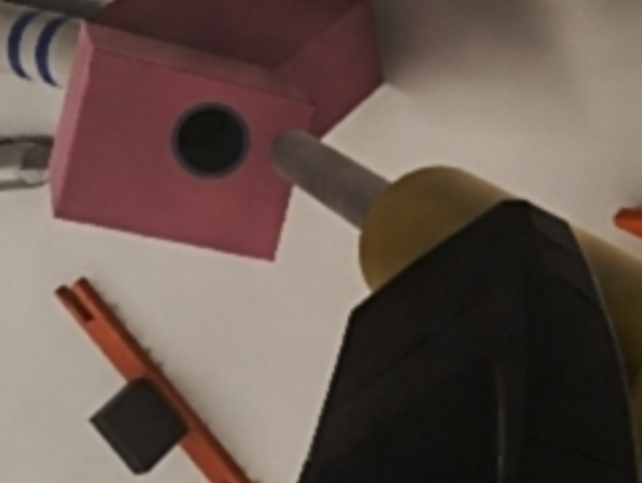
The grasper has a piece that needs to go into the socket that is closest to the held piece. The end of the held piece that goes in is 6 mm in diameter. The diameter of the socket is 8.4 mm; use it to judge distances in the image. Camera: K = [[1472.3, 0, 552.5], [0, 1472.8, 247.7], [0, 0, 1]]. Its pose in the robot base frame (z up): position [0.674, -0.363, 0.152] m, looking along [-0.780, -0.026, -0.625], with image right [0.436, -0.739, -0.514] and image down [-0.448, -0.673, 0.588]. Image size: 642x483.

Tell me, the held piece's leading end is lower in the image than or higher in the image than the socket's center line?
higher
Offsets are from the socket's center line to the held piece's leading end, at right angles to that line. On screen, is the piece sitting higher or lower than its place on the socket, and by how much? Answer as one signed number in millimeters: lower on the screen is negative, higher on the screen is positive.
+0.6 mm
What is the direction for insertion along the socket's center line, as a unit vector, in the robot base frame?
[-0.74, 0.39, -0.54]
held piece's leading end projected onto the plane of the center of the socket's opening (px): [269, 132]
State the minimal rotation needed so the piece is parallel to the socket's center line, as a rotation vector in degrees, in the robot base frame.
[-4, -4, 3]
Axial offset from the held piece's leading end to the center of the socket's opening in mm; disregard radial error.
Can't tell exactly when looking along the axis: probably 0 to 19 mm. A look from the side would help.
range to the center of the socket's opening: 19.4 cm
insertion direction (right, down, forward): [-0.33, -0.25, 0.91]
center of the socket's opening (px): [210, 140]
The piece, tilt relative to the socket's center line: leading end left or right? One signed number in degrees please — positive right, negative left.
-6.7
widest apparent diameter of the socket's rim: 67 px
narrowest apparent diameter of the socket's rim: 64 px
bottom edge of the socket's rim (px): [212, 173]
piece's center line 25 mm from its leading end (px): [345, 186]
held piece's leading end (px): [280, 145]
